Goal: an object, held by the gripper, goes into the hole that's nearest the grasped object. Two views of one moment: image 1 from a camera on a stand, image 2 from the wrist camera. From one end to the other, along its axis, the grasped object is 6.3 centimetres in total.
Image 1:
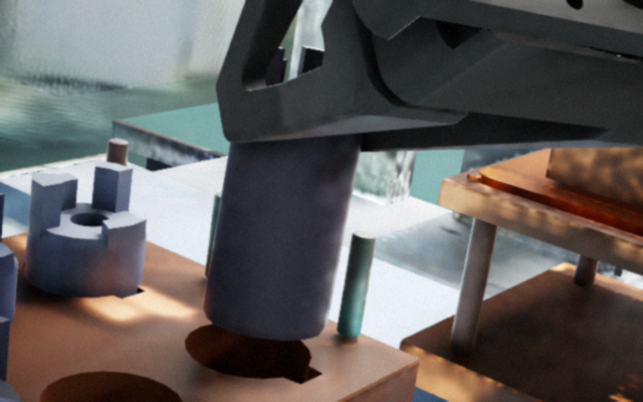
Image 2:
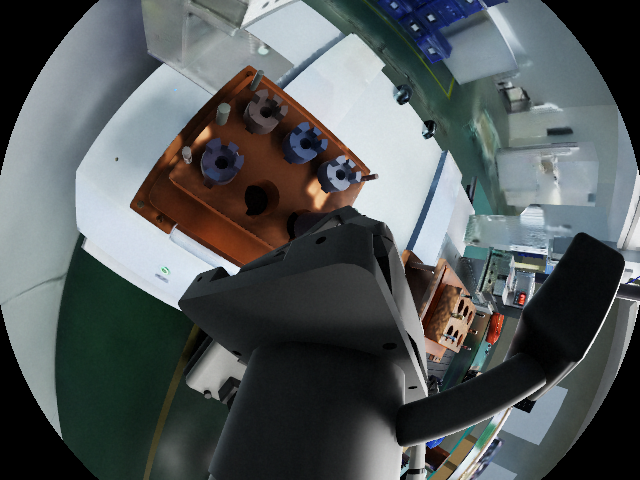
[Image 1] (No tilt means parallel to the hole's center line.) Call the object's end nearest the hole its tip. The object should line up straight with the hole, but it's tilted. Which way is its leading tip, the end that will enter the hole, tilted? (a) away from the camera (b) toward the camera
b
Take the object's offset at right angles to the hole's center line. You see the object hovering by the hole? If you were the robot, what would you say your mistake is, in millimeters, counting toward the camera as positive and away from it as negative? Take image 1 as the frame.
-2.7 mm
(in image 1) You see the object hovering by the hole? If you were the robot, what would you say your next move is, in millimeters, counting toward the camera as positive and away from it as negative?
+2.7 mm
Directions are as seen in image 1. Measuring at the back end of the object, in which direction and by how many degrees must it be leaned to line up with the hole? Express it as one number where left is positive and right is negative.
+2°
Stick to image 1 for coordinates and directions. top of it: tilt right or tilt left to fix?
left
